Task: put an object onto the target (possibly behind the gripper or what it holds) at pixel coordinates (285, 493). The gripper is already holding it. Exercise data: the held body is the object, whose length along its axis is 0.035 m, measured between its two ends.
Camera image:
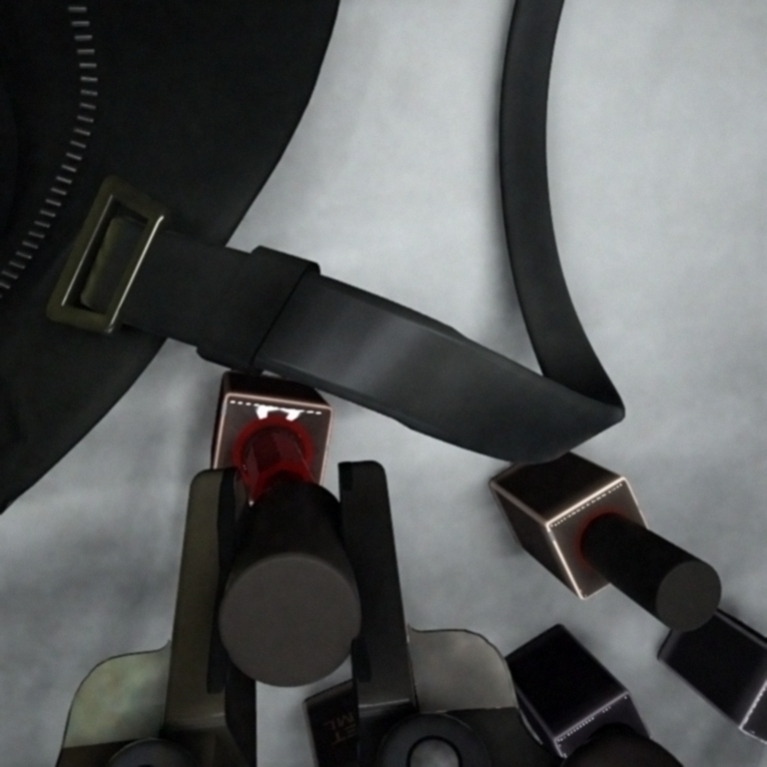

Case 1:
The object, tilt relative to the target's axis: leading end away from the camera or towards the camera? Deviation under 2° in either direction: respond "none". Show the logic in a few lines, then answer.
Leading end at (296, 528)
30 mm back along its center line: (291, 605)
If it were straight, that would be at (321, 608)
The difference has a component of 12.6 px towards the camera
At about 7.4 px/mm, that's 12.6 / 7.4 = 1.7 mm
Its tail end leans asin(1.7 / 30) = 3° that way, so its leading end points away from the camera
So: Away

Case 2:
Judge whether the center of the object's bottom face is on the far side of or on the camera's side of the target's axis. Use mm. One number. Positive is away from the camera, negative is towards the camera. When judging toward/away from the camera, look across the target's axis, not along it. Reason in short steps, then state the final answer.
Leading end at (296, 528), target at (285, 493)
Gap along the axis ≈ 20.7 mm
Pushed straight on, it lands at (285, 493)
Its miss has a component of 0.2 px towards the camera
Scale that way ≈ 4.94 px/mm
Offset = 0.2 / 4.94 = 0.0 mm
So: 0.0

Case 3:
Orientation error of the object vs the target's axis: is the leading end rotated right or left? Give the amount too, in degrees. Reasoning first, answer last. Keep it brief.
Leading end at (296, 528)
30 mm back along its center line: (291, 605)
If it were straight, that would be at (321, 608)
The difference has a component of 27.7 px left
At about 8.13 px/mm, that's 27.7 / 8.13 = 3.4 mm
Its tail end leans asin(3.4 / 30) = 7° that way, so its leading end points right
So: 7° right
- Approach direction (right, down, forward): [-0.22, -0.14, 0.97]
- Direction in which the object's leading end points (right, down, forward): [-0.10, -0.12, 0.99]
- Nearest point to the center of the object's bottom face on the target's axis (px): (296, 529)
